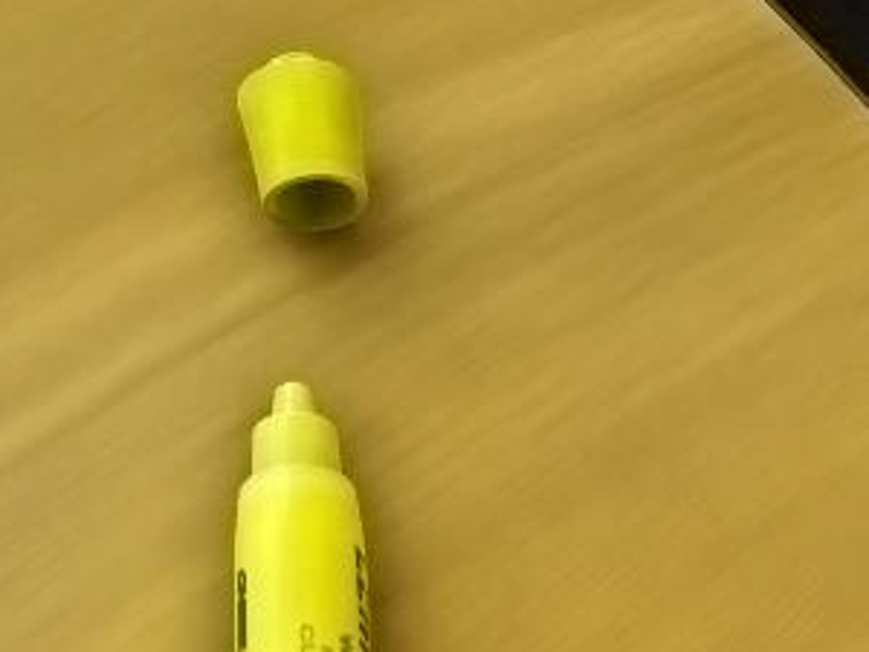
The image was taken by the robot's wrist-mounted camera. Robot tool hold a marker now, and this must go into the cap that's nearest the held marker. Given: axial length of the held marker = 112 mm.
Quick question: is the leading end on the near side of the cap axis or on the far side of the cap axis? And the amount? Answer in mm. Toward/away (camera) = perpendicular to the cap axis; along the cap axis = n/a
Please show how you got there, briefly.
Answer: Leading end at x=292, y=381, cap at x=315, y=203
Gap along the axis ≈ 28.7 mm
Pushed straight in, it lands at x=271, y=221
Its miss has a component of 13.0 px to the far side
Scale that way ≈ 3.57 px/mm
Offset = 13.0 / 3.57 = 3.6 mm
So: Far side, 3.6 mm
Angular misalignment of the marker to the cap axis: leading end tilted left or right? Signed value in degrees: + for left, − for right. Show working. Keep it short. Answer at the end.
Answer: Leading end at x=292, y=381
30 mm back along its center line: x=300, y=562
If it were straight, that would be at x=313, y=573
The difference has a component of 11.4 px left
At about 7.37 px/mm, that's 11.4 / 7.37 = 1.5 mm
Its rear end leans asin(1.5 / 30) = 3° that way, so its leading end points right
So: -3
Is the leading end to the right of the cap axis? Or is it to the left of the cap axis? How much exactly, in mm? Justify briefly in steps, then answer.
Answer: Leading end at x=292, y=381, cap at x=315, y=203
Gap along the axis ≈ 28.7 mm
Pushed straight in, it lands at x=271, y=221
Its miss has a component of 45.6 px left
Scale that way ≈ 6.74 px/mm
Offset = 45.6 / 6.74 = 6.8 mm
So: Left, 6.8 mm
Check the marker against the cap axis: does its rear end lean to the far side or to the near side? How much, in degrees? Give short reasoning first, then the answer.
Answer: If it were straight, the marker would be seen about 63° from end-on
It's seen about 55° from end-on
Its rear end leans 63 - 55 = 8° to the near side, so its leading end points to the far side
So: Near side, 8 degrees
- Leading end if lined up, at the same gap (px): x=338, y=366
